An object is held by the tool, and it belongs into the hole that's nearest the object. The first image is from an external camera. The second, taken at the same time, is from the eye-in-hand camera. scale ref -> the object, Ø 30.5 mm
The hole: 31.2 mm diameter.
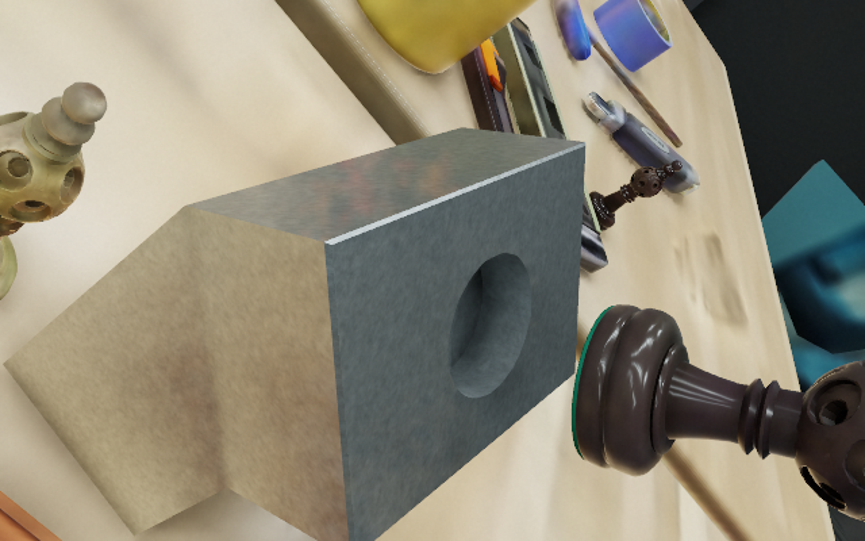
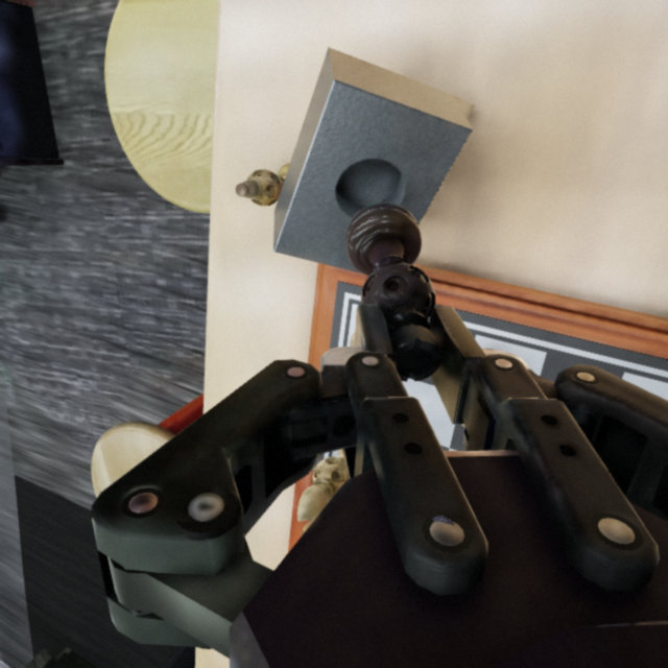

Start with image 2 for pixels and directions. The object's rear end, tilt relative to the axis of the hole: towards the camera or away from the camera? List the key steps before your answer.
Leading end at [381, 234]
50 mm back along its center line: [399, 307]
If it were straight, that would be at [400, 319]
The difference has a component of 11.1 px towards the camera
At about 2.04 px/mm, that's 11.1 / 2.04 = 5.4 mm
Its rear end leans asin(5.4 / 50) = 6° that way, so its leading end points away from the camera
Final answer: towards
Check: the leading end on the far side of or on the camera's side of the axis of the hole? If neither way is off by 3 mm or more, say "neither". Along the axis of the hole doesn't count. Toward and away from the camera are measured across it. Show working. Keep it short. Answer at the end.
Image 2: leading end at [381, 234], hole at [370, 191]
Image 1: leading end at [601, 382], hole at [493, 326]
Let g be the gap along the axis, d the offset away from image 2's camera, and s the offset to the right in image 2
s ≈ 0.6 mm
In image 2 it looks 17.9 mm out along the axis: 0.53 g + 0.85 d = 17.9
In image 1 it looks 22.4 mm out along the axis: 0.87 g - 0.22 d + 0.45 s = 22.4
Solving: g = 26.6 mm, d = 4.5 mm
Final answer: far side
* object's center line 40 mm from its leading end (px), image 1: [840, 433]
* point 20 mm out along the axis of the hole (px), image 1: [578, 351]
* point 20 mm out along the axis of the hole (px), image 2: [375, 216]
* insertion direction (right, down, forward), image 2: [-0.07, -0.72, 0.69]
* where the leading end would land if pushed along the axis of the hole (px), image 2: [373, 199]
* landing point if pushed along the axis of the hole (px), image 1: [484, 344]
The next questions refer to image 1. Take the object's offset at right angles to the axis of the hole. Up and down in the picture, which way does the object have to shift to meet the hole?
Up
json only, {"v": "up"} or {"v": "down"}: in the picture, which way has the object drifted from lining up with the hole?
{"v": "down"}
